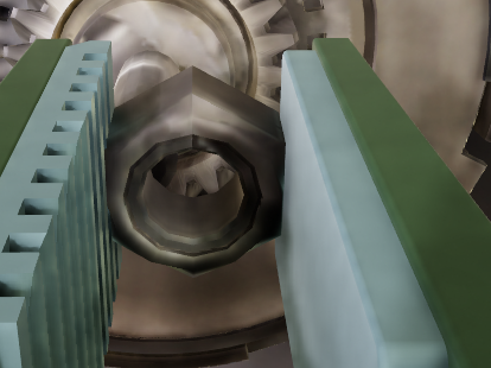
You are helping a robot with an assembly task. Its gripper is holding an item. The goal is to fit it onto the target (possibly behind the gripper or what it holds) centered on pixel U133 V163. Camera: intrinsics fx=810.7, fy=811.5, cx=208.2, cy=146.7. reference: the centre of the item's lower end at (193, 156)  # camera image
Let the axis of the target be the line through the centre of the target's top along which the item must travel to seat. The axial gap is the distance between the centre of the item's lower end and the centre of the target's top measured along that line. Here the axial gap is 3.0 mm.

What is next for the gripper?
Swing the item's tail end 7° toward the camera, pivoting on its leading end. Move the item 6.0 mm left and 2.5 mm away from the camera. Then guide it straight on.

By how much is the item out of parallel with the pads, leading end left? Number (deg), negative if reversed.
0

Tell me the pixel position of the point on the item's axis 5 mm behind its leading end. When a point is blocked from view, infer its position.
(192, 180)

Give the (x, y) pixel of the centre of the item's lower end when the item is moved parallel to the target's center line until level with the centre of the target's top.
(193, 147)
